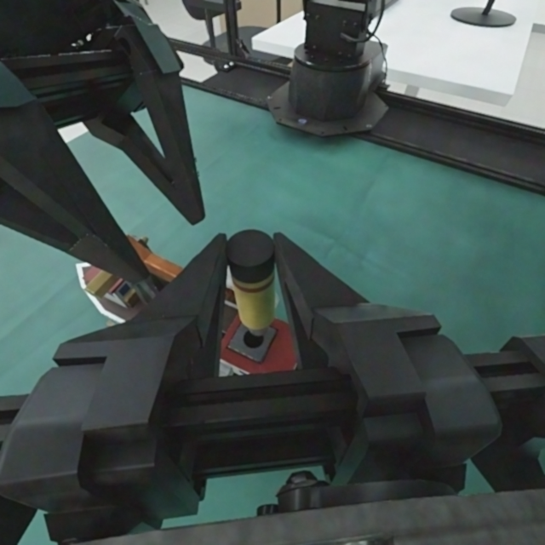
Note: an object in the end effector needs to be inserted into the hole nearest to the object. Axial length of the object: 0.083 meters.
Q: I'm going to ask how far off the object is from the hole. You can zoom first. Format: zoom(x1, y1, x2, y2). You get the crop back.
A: zoom(200, 260, 300, 360)
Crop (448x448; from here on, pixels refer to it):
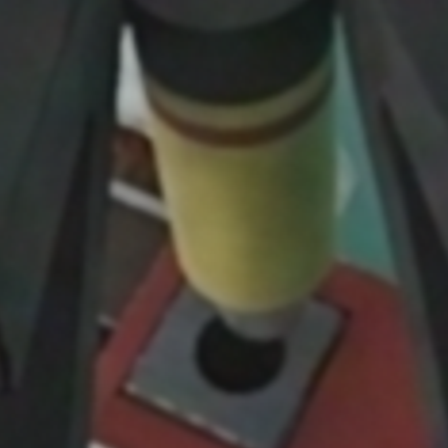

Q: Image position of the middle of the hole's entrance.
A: (240, 350)

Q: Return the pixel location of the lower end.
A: (265, 303)

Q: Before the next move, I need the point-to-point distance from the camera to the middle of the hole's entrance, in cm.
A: 20.4 cm

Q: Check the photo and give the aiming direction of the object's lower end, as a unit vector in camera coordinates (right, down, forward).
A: [0.01, 0.59, 0.81]

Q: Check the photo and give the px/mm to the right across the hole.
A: 6.4

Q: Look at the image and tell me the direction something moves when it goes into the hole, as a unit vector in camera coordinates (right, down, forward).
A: [0.00, 0.57, 0.82]

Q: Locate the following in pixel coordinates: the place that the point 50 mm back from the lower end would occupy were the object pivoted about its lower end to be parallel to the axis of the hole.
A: (248, 134)

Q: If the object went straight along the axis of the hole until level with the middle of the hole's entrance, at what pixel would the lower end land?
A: (268, 333)

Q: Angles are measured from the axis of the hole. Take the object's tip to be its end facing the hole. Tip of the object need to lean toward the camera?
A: No

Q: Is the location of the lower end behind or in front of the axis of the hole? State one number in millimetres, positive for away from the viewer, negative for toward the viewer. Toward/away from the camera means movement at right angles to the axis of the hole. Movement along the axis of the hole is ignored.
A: +2

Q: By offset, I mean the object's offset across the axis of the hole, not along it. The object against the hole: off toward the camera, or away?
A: away

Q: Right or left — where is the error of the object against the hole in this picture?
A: Right

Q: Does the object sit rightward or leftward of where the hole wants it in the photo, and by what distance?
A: Rightward, 5 mm

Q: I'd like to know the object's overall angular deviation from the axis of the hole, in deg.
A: 2 deg

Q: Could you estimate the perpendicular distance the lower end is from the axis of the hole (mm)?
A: 5 mm
